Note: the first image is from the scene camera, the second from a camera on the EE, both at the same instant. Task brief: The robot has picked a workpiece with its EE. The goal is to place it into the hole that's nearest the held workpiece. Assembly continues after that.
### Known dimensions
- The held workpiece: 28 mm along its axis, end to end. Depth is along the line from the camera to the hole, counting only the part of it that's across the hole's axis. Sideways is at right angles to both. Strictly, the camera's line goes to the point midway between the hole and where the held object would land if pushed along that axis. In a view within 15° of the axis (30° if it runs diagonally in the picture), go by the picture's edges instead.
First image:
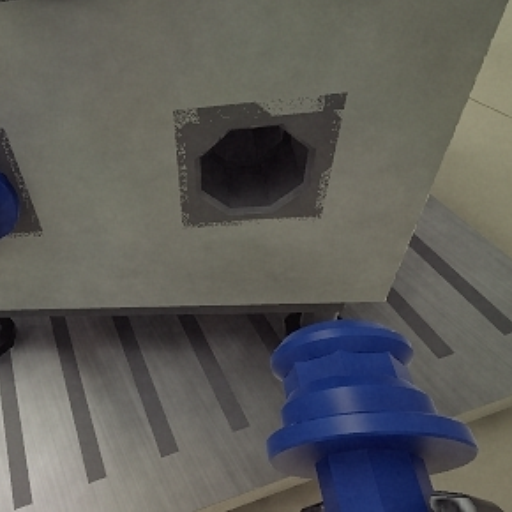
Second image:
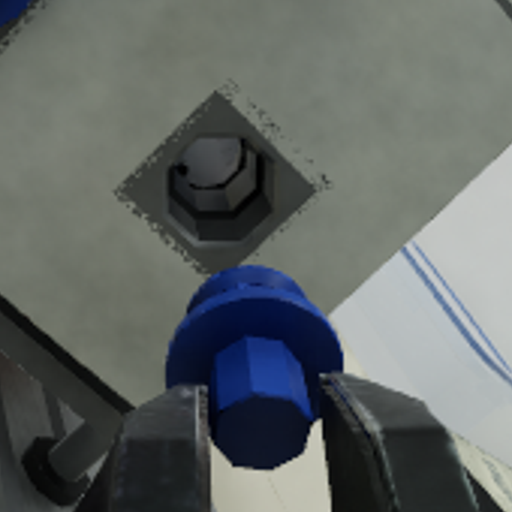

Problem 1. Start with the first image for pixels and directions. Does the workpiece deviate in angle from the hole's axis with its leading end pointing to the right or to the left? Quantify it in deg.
0 degrees
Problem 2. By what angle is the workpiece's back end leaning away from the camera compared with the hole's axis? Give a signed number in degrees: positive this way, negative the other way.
6
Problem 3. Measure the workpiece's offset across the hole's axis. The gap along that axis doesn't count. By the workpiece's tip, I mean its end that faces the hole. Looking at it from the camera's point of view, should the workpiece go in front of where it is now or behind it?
front
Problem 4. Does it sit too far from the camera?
Yes.
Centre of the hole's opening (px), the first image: (252, 173)
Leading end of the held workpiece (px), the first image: (333, 343)
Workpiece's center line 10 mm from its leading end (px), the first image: (354, 415)
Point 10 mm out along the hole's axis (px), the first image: (259, 210)
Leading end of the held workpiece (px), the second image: (247, 316)
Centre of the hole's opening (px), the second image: (220, 191)
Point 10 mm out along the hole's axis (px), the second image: (225, 208)
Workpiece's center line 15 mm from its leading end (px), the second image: (254, 373)
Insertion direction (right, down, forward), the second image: [-0.03, -0.34, 0.94]
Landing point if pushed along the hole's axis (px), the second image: (227, 242)
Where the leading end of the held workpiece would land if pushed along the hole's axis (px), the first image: (292, 194)
